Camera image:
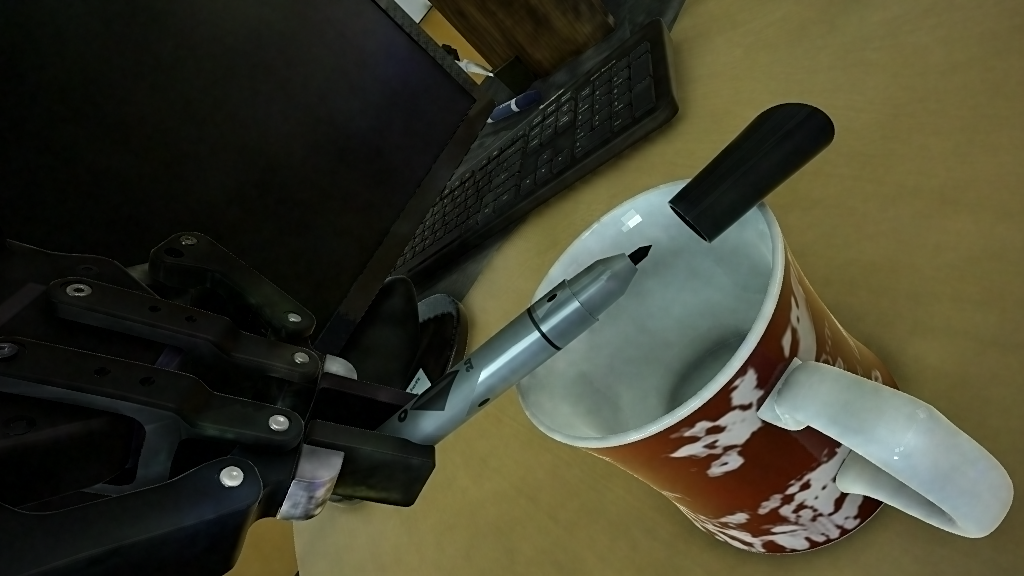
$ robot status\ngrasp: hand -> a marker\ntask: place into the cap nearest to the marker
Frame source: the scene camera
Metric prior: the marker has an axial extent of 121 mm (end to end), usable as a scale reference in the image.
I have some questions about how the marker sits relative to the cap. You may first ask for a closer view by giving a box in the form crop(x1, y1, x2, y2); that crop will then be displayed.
crop(550, 160, 750, 360)
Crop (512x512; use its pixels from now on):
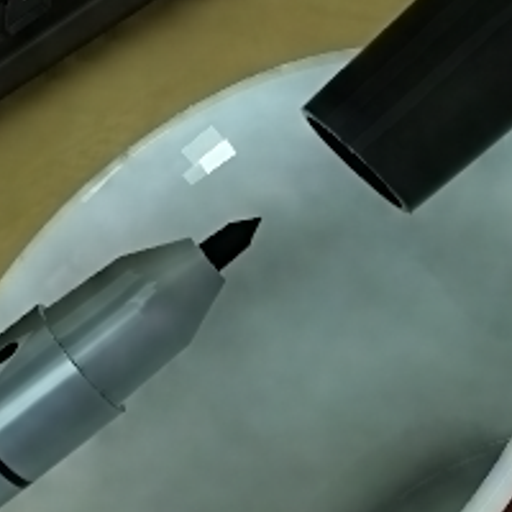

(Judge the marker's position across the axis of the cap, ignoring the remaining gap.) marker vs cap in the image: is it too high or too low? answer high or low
high

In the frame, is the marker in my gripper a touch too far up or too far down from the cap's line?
up

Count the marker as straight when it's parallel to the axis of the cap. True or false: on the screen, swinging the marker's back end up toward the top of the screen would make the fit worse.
True

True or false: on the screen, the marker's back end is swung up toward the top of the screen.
True

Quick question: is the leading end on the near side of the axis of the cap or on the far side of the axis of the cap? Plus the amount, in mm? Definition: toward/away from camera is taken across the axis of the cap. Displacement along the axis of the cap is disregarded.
Hard to tell from this view: somewhere between 10.0 mm to the near side and 4.0 mm to the far side. I'd look again from closer, or from another side.
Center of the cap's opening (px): (354, 161)
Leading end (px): (262, 216)
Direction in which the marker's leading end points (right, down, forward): [0.75, -0.62, -0.23]

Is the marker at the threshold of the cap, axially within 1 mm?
No
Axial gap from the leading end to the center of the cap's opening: 10.6 mm
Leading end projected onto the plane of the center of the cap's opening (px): (340, 142)
